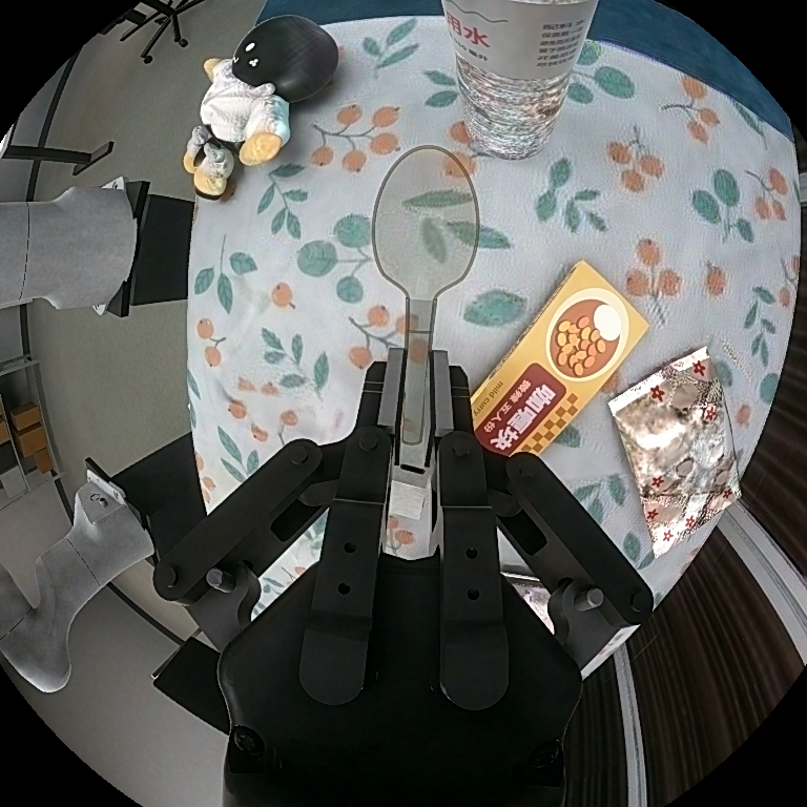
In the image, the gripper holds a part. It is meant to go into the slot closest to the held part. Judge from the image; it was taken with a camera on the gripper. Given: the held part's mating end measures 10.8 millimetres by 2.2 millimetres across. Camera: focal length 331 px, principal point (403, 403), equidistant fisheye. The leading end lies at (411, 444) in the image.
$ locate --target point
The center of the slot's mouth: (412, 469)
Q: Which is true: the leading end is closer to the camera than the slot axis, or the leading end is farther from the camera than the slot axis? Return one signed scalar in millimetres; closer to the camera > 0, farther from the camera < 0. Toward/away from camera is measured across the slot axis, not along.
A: -2

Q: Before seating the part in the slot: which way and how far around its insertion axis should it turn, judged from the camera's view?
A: clockwise 13°

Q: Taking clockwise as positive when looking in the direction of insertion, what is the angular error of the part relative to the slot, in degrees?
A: -13°

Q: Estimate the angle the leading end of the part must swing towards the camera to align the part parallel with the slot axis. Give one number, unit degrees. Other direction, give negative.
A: +1

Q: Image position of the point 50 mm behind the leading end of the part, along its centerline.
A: (416, 376)

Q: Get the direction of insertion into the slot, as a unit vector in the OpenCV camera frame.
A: [-0.03, 0.64, 0.77]

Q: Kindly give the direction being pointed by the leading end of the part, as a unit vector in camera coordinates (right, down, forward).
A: [-0.02, 0.62, 0.79]

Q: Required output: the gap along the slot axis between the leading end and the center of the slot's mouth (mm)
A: 22 mm

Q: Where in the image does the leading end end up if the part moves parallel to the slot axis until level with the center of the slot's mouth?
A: (409, 465)

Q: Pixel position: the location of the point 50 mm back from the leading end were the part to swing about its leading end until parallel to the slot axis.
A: (417, 374)
